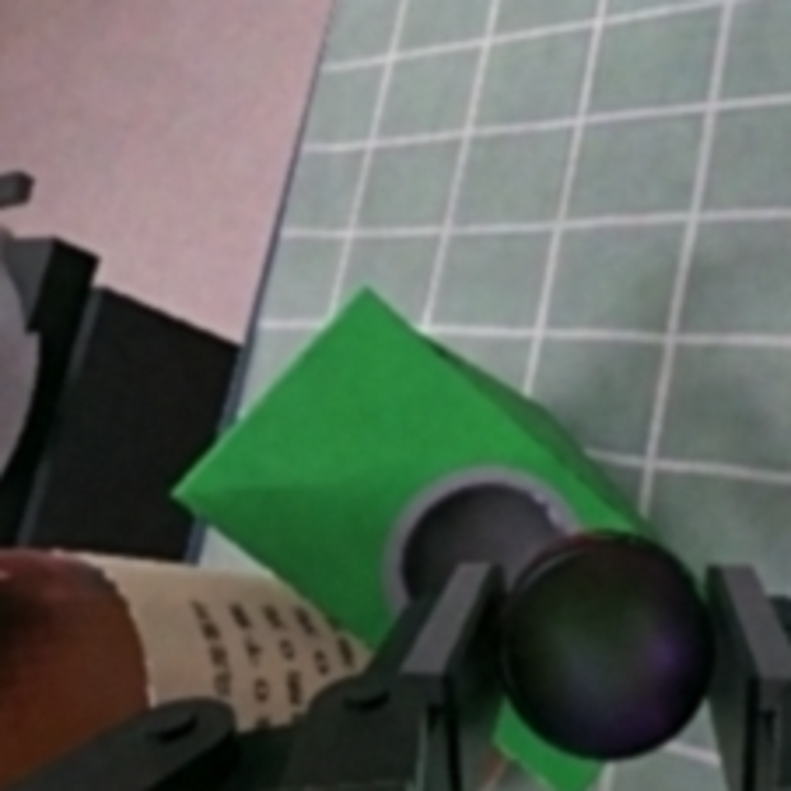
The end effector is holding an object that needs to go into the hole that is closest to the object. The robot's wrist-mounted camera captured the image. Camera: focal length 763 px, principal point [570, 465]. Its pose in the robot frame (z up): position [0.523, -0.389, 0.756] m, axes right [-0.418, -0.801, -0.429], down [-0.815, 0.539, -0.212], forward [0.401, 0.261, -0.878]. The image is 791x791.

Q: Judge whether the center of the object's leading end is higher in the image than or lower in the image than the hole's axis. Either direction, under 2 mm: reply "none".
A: Lower
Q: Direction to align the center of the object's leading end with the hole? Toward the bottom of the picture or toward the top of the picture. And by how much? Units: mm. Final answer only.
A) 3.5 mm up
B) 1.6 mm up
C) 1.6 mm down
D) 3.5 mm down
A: A
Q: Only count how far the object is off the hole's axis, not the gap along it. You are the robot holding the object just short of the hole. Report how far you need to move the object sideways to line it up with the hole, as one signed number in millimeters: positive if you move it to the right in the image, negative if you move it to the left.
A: -14.4 mm
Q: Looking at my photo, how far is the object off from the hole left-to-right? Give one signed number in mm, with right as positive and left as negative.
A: +14.4 mm
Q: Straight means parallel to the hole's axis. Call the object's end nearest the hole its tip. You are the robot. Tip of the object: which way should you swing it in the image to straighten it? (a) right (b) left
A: b
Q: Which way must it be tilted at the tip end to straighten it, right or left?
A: left
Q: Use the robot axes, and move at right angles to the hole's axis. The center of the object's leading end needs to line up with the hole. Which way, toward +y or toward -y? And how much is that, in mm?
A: 8.6 mm +y
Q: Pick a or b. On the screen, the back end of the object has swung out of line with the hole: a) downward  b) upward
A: b
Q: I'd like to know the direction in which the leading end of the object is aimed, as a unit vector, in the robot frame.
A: [0.29, 0.29, -0.91]
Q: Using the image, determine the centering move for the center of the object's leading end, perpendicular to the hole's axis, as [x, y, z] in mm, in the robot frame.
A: [7.1, 8.6, 9.7]
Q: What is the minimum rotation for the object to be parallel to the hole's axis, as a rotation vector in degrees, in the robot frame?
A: [9, -16, -2]
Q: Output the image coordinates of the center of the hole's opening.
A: [488, 569]
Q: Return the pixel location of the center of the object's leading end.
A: [604, 633]
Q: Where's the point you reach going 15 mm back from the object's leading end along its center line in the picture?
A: [604, 644]
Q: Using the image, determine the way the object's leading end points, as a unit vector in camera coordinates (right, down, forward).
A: [0.04, 0.11, 0.99]
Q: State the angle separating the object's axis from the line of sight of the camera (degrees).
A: 5.8
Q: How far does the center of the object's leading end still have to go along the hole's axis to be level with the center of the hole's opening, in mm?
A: Can't tell exactly when looking along the axis: probably 33 to 50 mm. A look from the side would help.
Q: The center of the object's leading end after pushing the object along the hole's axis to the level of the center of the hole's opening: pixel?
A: [557, 582]
